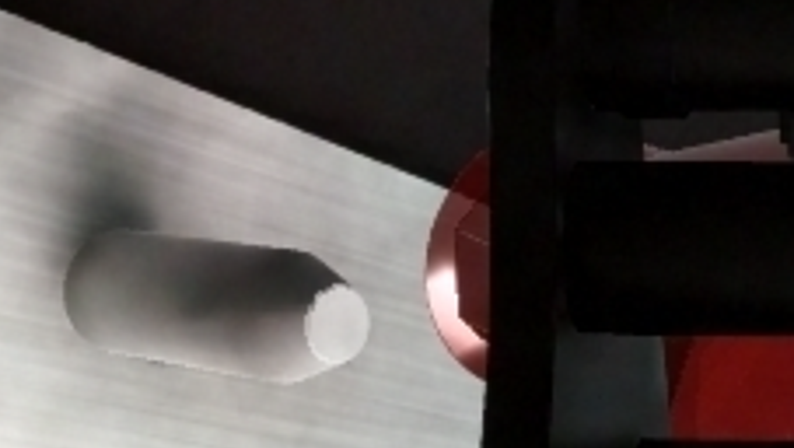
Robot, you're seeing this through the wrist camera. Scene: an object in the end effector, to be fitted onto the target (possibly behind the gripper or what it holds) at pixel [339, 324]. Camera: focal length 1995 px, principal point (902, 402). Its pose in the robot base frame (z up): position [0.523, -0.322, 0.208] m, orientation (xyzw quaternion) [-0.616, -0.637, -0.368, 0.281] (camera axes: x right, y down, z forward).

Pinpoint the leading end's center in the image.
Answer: (551, 259)
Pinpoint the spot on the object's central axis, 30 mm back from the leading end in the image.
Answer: (727, 336)
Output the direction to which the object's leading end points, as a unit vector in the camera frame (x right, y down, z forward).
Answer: [-0.63, -0.27, 0.73]
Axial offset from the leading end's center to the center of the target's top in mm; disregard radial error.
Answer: 24.9 mm
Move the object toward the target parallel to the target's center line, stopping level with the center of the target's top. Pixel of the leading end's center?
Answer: (379, 240)
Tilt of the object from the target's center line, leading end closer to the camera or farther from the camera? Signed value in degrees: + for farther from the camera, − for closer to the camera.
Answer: +13
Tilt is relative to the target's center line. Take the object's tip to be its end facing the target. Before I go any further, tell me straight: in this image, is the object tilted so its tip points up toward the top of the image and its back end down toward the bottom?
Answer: Yes
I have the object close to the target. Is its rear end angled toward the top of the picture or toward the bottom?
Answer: Bottom
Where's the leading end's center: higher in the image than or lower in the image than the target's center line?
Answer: Higher
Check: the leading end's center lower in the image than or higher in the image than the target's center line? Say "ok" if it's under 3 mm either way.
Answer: Higher
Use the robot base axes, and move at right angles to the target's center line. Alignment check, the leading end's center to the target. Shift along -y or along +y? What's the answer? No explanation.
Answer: -y
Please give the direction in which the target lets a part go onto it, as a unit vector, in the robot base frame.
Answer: [0.00, 0.00, -1.00]
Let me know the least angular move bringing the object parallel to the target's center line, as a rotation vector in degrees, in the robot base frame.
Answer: [-14, -9, 0]
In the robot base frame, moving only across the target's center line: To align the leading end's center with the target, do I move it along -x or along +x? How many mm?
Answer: +x, 8.7 mm
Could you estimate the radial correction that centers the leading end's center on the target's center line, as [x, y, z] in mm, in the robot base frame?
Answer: [8.7, -4.5, 0.0]
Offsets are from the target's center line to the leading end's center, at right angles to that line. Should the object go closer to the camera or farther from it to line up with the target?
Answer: Closer
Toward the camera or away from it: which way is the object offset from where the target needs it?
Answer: Away
